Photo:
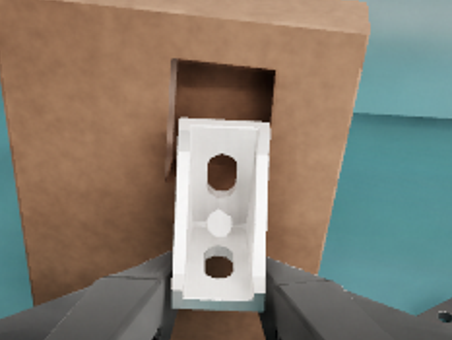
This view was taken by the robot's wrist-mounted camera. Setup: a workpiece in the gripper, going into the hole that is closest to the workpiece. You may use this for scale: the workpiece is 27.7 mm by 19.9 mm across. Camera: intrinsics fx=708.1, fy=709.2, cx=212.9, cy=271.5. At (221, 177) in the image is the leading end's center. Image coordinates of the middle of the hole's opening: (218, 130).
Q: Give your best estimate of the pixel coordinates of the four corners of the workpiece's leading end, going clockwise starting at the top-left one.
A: (176, 117), (272, 121), (261, 230), (175, 226)
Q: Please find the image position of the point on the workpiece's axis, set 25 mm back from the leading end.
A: (220, 247)
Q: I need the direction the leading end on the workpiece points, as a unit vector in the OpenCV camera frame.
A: [0.02, -0.64, 0.77]
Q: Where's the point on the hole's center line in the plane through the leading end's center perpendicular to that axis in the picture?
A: (214, 146)
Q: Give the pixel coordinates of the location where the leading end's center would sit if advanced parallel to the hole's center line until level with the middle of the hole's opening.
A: (224, 160)
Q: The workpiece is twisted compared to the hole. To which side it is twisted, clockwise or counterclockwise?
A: Counterclockwise
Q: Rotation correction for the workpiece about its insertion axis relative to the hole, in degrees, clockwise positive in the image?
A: +2
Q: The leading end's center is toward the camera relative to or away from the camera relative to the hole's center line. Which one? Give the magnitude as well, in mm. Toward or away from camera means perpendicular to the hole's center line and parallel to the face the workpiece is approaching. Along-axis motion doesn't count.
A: away, 7 mm
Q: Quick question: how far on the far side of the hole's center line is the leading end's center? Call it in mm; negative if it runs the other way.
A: 7
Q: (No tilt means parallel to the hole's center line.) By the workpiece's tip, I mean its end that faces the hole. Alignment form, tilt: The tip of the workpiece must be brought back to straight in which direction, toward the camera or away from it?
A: The tip must be brought back 2° toward the camera.
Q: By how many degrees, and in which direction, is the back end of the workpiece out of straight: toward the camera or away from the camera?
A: 2°, toward the camera
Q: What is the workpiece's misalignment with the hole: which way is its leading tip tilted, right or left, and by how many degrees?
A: Left, 6 degrees
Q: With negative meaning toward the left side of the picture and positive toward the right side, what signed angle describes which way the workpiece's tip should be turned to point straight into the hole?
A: +6°
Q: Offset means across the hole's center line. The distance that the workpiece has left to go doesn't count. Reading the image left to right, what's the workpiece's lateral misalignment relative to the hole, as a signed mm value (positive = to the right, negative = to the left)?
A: +3 mm
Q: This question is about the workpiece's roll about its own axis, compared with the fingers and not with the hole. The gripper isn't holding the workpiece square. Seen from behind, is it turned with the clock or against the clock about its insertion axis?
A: It's turned with the clock.
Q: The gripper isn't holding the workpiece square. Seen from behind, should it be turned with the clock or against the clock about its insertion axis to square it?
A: It should be turned against the clock.
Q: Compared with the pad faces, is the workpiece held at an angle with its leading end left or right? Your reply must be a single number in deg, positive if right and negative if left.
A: 0
